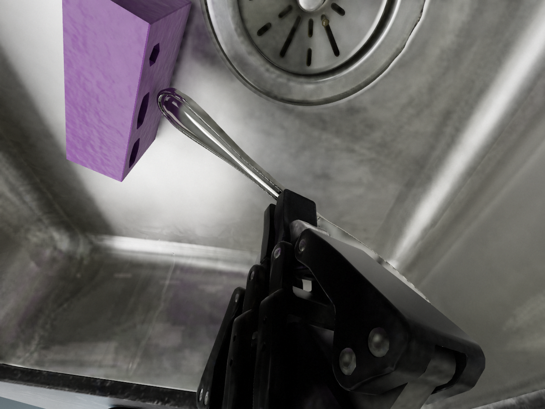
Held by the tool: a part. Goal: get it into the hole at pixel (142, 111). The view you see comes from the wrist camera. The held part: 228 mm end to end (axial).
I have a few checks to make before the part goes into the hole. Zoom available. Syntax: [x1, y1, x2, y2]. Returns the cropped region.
[120, 20, 300, 200]
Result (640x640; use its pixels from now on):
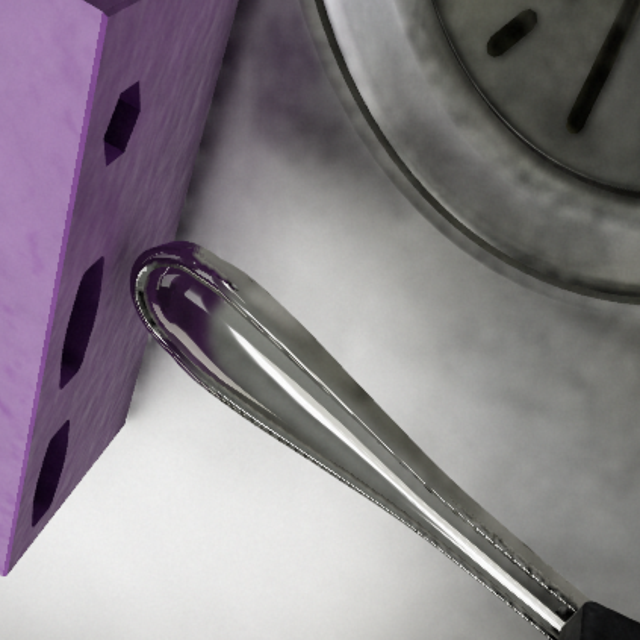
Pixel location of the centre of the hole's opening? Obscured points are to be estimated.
(81, 324)
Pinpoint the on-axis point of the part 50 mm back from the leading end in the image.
(382, 462)
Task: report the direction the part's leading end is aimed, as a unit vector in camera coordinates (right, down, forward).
[-0.77, -0.63, -0.07]
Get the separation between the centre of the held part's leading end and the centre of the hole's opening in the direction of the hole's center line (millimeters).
3.0 mm
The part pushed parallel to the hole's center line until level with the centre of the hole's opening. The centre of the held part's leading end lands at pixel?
(124, 254)
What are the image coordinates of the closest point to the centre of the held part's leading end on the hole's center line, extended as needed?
(100, 334)
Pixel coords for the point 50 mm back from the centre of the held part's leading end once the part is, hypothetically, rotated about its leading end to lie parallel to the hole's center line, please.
(419, 411)
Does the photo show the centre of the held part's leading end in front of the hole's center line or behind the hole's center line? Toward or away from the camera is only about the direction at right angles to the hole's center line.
Behind
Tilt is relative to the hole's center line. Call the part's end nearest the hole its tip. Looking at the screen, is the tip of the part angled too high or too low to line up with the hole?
Too high
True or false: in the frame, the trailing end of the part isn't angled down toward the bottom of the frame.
False
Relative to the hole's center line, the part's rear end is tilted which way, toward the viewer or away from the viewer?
Toward
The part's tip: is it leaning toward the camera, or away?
away
